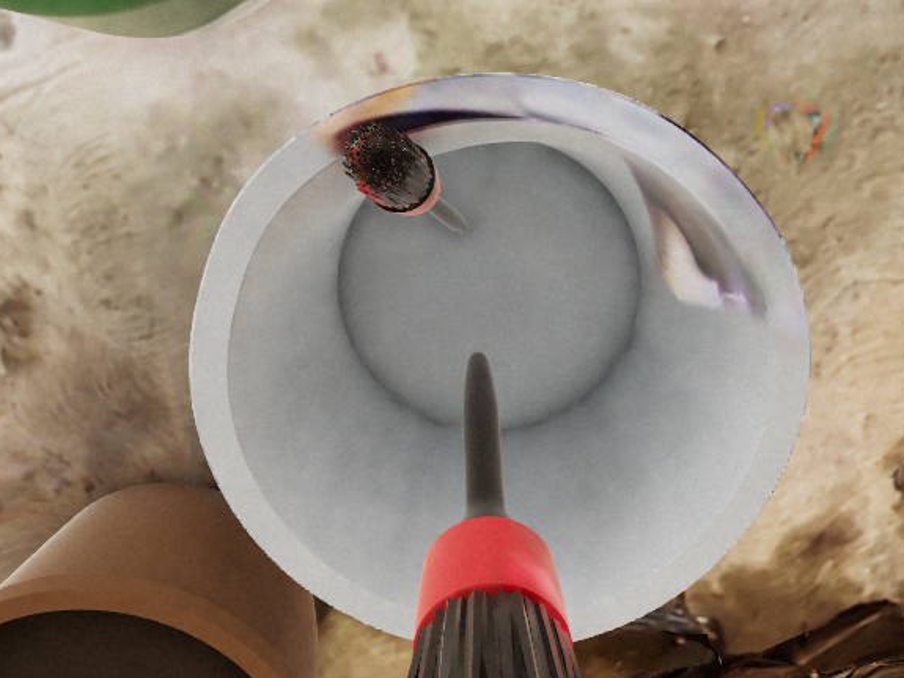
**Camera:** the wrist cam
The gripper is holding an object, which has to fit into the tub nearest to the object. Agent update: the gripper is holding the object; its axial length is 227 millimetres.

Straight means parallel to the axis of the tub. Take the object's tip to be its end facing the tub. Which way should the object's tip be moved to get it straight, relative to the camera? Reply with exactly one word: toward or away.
away
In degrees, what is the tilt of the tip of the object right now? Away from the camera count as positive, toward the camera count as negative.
-2°
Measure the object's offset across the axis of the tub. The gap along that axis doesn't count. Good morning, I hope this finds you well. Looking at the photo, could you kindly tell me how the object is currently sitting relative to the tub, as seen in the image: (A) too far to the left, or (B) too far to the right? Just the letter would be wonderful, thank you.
A
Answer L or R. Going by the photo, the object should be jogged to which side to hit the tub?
R
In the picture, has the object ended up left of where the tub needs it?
Yes
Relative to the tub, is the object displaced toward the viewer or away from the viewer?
Toward the viewer
